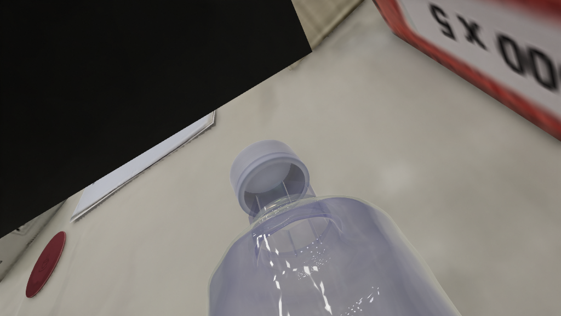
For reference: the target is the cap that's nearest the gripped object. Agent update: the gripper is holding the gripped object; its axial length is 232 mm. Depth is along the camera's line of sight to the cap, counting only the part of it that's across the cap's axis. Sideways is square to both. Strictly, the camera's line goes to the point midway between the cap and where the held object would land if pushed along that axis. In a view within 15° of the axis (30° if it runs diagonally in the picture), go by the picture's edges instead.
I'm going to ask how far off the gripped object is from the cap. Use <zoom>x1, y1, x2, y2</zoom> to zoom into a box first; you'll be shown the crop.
<zoom>110, 50, 370, 310</zoom>
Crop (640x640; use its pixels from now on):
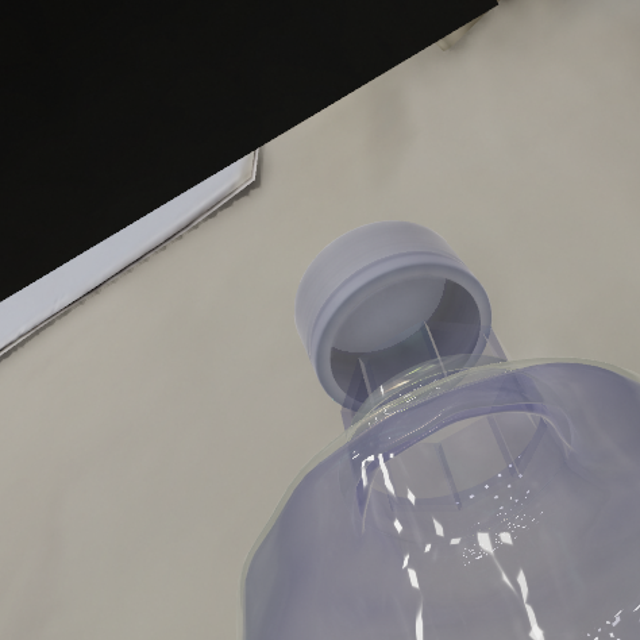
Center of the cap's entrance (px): (407, 343)
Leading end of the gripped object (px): (430, 388)
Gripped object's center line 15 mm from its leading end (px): (460, 473)
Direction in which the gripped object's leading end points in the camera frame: [-0.24, -0.58, 0.78]
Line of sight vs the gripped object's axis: 47°
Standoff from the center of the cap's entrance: 17.5 mm
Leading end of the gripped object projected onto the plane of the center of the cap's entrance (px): (387, 317)
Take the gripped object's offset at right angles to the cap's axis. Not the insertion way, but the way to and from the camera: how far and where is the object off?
7.2 mm too close to the camera
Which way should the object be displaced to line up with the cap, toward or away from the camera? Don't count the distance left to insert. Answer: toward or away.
away
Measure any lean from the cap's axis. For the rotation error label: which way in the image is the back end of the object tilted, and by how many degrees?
Left, 9°
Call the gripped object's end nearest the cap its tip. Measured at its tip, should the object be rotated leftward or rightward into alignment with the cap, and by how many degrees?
Leftward, 9°
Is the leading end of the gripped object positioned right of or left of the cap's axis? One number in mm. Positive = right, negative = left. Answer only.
-0.5
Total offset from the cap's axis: 7.2 mm
